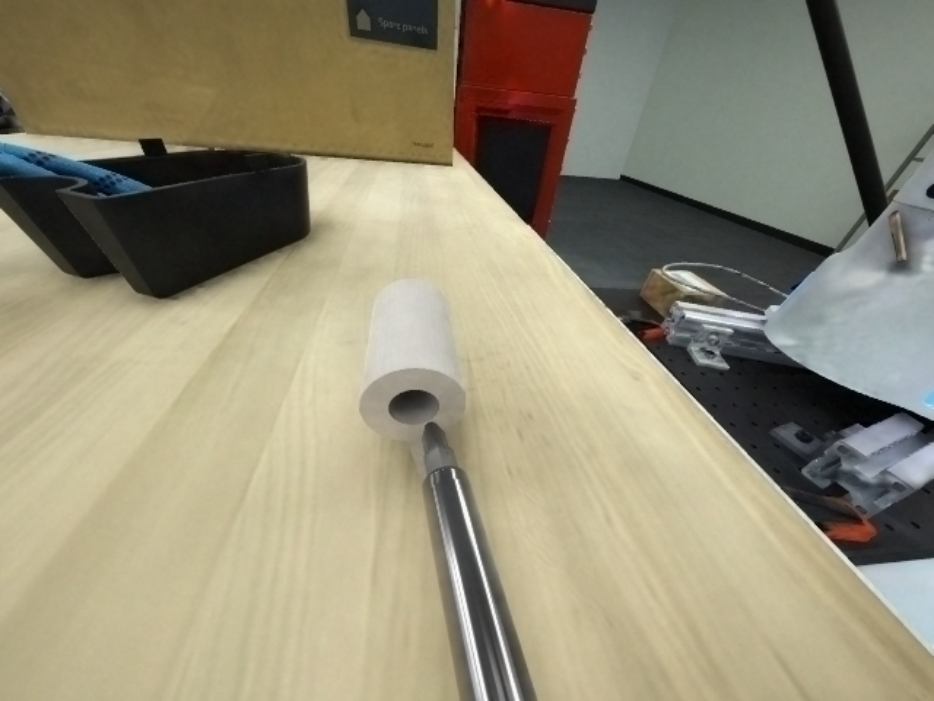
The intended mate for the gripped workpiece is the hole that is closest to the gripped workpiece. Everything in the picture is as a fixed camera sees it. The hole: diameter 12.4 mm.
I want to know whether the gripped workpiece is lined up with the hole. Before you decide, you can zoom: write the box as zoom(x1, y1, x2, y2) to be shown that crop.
zoom(340, 360, 570, 590)
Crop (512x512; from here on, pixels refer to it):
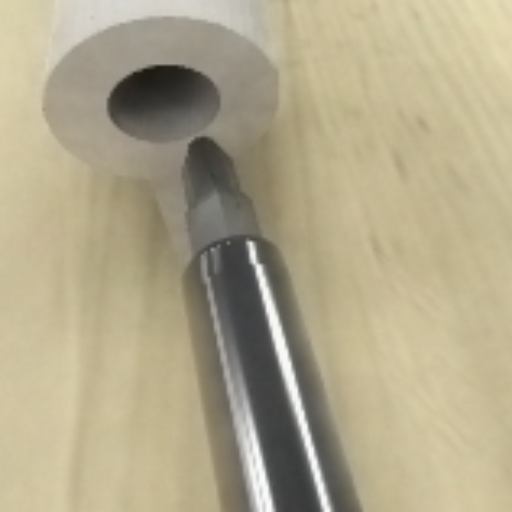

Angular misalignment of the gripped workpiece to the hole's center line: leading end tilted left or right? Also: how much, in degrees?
7 degrees left

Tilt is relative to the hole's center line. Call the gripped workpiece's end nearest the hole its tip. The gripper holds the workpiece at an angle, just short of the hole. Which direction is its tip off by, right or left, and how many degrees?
Left, 7 degrees

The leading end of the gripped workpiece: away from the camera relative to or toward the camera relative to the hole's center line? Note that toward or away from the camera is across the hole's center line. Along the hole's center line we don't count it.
away

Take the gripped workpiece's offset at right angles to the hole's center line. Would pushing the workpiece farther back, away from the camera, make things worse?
Yes

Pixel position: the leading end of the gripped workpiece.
(200, 143)

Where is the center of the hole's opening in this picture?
(164, 105)

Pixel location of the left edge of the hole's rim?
(107, 110)

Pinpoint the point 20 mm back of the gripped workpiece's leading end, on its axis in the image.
(244, 320)

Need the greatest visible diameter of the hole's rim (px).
113

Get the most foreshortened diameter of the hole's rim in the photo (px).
77

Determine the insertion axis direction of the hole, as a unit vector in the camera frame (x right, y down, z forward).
[-0.15, -0.61, 0.78]

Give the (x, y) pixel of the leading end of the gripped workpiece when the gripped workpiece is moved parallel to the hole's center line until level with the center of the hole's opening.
(198, 115)

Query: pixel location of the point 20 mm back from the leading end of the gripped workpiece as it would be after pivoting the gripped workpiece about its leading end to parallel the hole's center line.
(214, 323)
